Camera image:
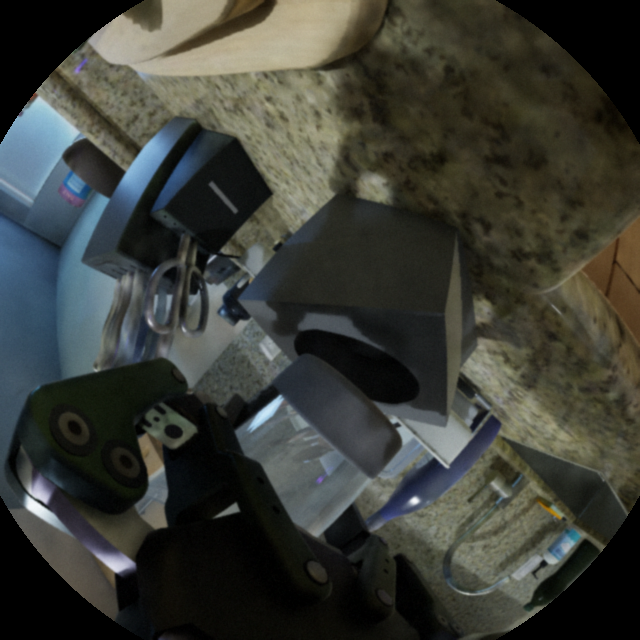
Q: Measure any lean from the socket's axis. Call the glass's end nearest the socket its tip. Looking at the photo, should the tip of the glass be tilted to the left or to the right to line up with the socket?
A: To the left.
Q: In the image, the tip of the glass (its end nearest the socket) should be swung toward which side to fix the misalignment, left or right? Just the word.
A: left
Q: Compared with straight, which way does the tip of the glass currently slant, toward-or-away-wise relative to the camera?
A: Toward the camera
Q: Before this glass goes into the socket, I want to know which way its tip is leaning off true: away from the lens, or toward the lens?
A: Toward the lens
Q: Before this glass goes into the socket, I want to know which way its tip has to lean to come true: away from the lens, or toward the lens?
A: Away from the lens
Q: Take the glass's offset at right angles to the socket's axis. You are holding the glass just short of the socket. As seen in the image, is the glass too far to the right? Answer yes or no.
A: Yes
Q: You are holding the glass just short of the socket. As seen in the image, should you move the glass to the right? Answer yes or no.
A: No
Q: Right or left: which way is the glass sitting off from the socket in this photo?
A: right
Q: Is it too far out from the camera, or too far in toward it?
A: Too far in toward the camera, 5.5 mm.
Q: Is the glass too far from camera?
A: No
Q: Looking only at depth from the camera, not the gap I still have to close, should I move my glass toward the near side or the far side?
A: Toward the far side.
